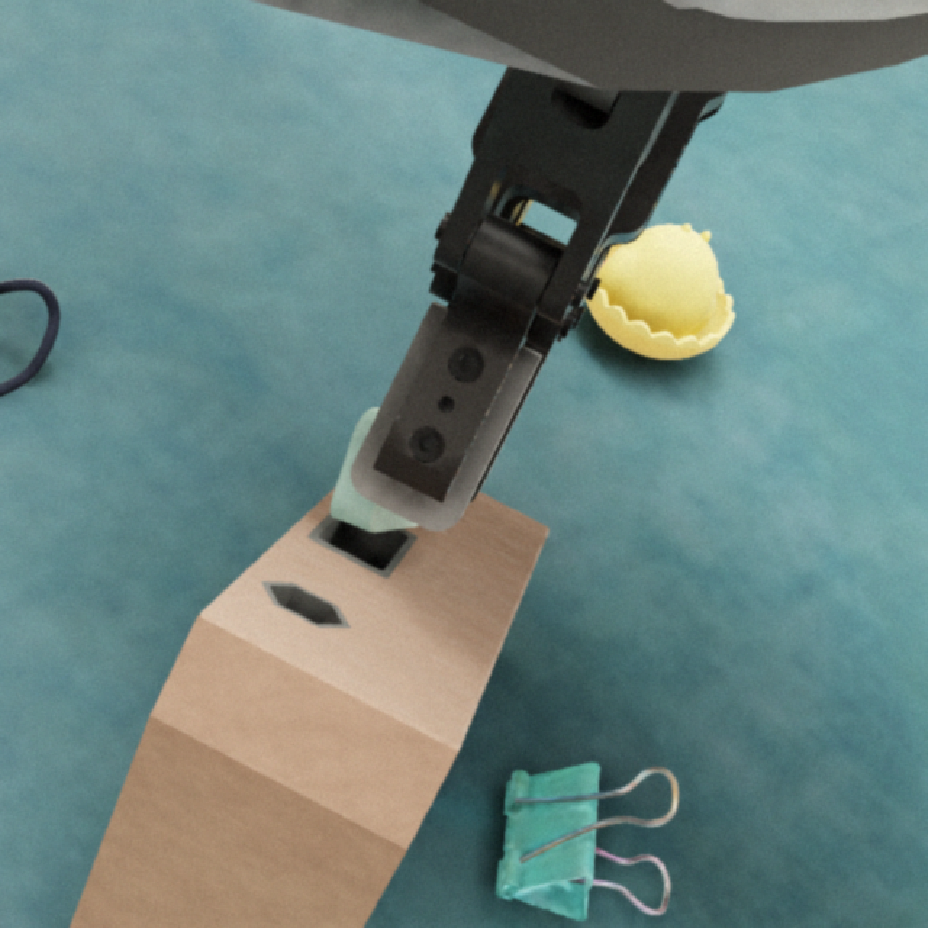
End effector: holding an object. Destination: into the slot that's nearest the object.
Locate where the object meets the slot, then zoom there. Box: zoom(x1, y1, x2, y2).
zoom(260, 450, 440, 630)
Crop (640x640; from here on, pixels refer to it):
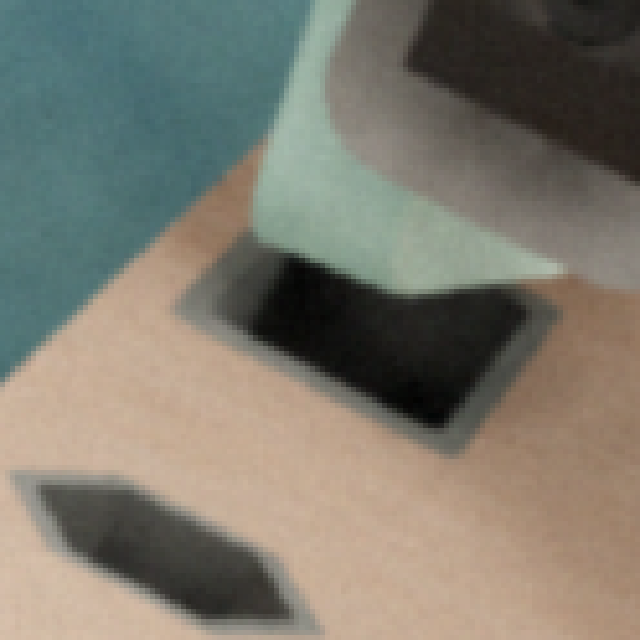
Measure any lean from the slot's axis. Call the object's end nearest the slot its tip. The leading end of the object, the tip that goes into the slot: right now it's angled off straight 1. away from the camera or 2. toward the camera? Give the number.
2
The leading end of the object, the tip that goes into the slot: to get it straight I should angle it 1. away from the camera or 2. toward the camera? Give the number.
1
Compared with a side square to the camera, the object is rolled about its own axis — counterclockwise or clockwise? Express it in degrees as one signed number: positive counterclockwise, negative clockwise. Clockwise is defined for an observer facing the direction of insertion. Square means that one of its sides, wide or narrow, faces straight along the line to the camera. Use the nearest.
-22
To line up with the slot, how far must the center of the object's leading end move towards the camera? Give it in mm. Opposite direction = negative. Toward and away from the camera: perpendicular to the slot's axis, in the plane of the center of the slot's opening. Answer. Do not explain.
-0.1
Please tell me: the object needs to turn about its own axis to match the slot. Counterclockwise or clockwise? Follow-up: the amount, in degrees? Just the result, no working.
16° counterclockwise
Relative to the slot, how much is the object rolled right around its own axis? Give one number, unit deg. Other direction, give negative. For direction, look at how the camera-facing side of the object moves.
-16
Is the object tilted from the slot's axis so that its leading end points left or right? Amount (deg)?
9° right
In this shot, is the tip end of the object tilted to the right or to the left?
It's tilted to the right.
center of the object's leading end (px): x=414, y=254
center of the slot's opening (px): x=375, y=310
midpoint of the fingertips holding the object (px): x=591, y=57
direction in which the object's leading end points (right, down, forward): [-0.30, 0.95, 0.14]
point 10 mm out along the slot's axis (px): x=454, y=151
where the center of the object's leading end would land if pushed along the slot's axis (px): x=383, y=315
